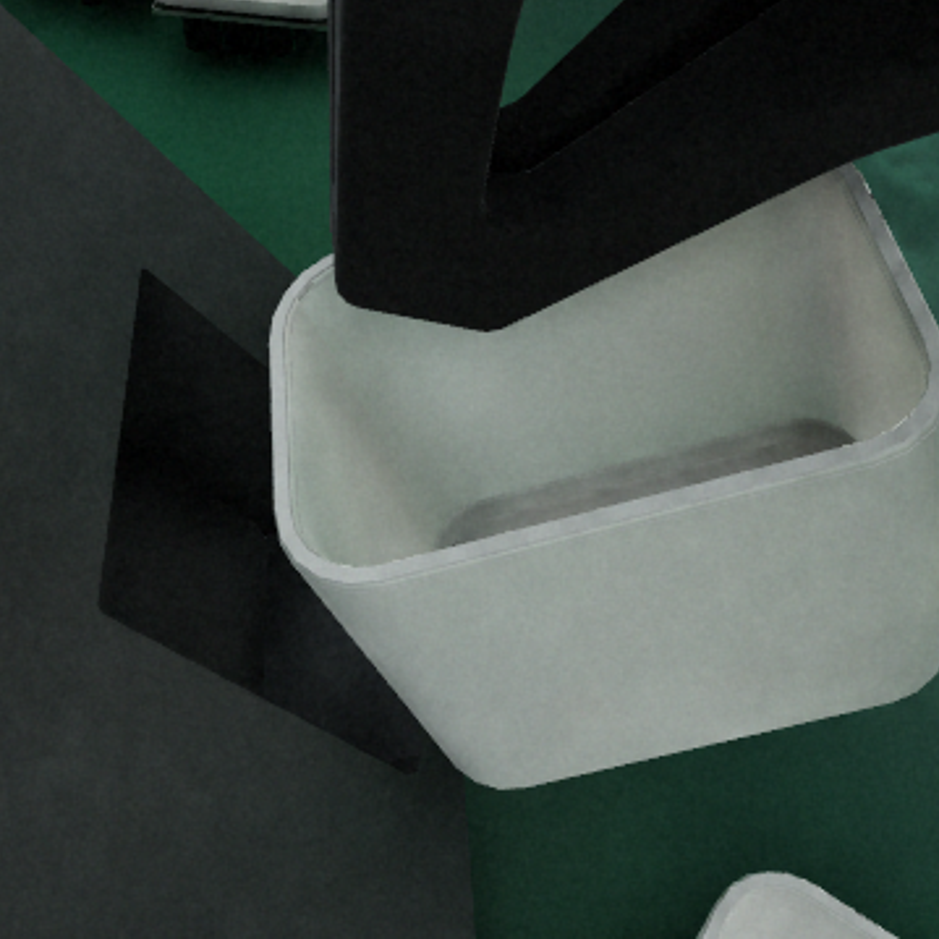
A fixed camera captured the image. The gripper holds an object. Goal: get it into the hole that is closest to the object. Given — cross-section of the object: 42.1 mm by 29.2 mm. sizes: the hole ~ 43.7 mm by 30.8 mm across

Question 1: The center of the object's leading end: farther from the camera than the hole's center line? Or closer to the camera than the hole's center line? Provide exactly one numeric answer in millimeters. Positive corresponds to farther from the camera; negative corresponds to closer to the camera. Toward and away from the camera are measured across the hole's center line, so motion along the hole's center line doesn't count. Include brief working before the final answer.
Leading end at [361, 552], hole at [286, 532]
Gap along the axis ≈ 7.9 mm
Pushed straight in, it lands at [282, 579]
Its miss has a component of 16.9 px closer to the camera
Scale that way ≈ 6.13 px/mm
Offset = 16.9 / 6.13 = 2.8 mm
Final answer: -2.8
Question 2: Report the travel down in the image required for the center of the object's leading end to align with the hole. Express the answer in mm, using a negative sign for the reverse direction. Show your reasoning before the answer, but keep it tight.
Leading end at [361, 552], hole at [286, 532]
Gap along the axis ≈ 7.9 mm
Pushed straight in, it lands at [282, 579]
Its miss has a component of 43.4 px down in the image
Scale that way ≈ 11.89 px/mm
Offset = 43.4 / 11.89 = 3.7 mm
Final answer: -3.7
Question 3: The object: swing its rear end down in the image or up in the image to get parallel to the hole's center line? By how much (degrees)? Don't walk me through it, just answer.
4° up
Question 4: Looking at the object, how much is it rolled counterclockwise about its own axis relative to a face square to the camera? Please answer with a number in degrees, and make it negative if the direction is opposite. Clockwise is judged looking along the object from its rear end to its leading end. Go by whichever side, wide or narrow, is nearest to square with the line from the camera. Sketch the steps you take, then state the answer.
Across its leading end, its midline runs from [351, 433] to [372, 691]
Square to the camera, that would run from [330, 413] to [394, 699]
So it's rolled about 30° clockwise
Final answer: -30
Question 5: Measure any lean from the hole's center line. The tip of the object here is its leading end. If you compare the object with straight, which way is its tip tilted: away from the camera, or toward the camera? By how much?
Toward the camera, 14 degrees
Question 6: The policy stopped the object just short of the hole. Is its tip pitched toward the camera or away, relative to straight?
Its tip is pitched toward the camera.
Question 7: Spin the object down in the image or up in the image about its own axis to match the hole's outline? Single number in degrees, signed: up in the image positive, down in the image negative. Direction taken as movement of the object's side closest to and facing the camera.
0
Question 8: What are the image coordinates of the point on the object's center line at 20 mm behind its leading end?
[594, 492]
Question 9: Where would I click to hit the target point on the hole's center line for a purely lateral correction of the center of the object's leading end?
[362, 504]
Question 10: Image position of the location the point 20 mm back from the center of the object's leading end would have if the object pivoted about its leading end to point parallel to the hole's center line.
[577, 478]
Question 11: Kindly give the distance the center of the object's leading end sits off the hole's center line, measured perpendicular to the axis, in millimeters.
4.6
